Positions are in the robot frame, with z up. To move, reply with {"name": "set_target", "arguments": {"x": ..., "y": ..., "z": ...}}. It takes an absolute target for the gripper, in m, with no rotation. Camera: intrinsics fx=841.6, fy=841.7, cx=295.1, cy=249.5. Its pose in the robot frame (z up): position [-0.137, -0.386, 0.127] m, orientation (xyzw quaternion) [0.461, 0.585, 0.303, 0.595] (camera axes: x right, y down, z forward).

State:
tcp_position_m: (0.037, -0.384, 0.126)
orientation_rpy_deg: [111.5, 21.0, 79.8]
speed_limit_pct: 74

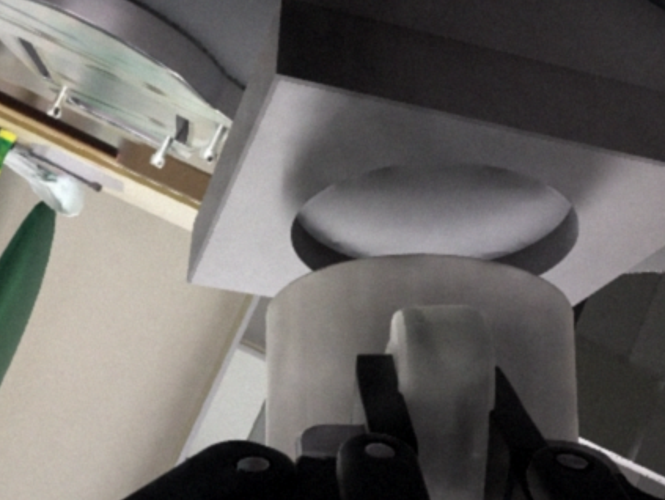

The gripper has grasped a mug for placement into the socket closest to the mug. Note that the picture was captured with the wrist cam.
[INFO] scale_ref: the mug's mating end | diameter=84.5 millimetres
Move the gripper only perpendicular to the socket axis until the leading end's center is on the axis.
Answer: {"name": "set_target", "arguments": {"x": 0.049, "y": -0.378, "z": 0.127}}
